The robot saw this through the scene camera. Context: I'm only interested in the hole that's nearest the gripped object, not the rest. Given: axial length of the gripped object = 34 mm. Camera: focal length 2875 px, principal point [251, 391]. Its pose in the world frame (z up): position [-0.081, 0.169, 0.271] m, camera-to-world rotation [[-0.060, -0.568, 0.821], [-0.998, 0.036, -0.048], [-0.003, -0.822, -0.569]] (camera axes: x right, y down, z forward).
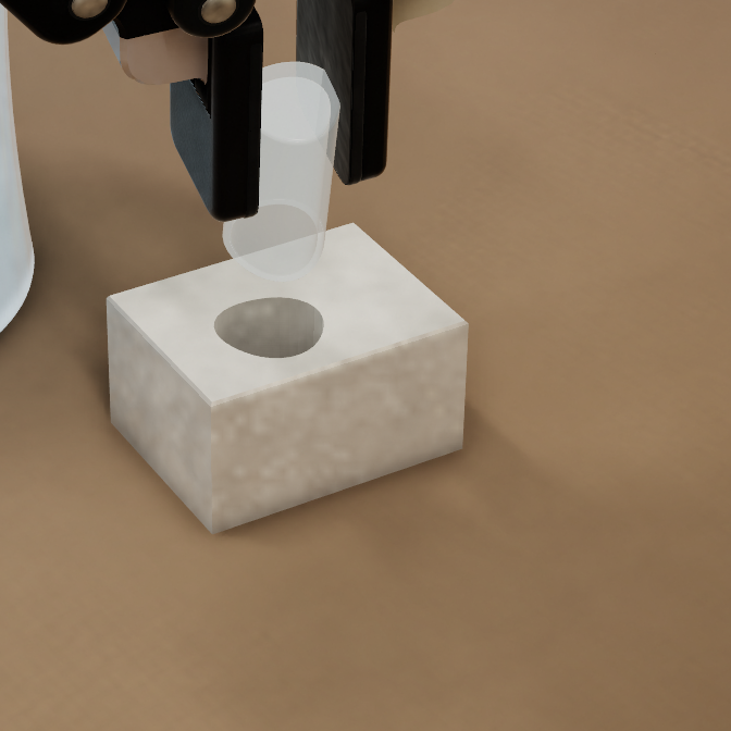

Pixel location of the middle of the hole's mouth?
[270, 326]

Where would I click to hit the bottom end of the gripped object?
[275, 239]

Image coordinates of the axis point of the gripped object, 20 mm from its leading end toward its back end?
[284, 159]

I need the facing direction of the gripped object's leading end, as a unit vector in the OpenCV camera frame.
[-0.06, 0.54, 0.84]

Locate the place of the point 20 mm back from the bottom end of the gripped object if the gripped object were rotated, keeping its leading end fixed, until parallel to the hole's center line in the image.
[275, 124]

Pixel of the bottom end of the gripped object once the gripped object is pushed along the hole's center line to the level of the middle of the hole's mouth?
[275, 327]

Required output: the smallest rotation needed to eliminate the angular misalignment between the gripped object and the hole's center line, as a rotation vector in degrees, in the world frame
[-2, 23, 0]

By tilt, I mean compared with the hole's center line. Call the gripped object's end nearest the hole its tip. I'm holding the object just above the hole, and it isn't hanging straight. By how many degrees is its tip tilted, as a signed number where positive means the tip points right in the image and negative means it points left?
-3.6°

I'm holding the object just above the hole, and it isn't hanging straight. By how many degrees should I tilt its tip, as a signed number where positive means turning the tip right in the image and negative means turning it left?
3.6°

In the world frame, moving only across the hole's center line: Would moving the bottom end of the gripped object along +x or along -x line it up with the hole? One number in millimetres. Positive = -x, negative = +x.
0

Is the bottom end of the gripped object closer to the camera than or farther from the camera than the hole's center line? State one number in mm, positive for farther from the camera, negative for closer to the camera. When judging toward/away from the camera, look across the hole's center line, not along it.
0

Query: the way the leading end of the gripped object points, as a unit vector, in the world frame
[0.39, 0.04, -0.92]

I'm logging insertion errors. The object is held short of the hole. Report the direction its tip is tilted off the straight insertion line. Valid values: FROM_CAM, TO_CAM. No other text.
FROM_CAM

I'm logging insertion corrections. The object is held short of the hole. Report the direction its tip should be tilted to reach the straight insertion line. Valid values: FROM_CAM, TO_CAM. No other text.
TO_CAM
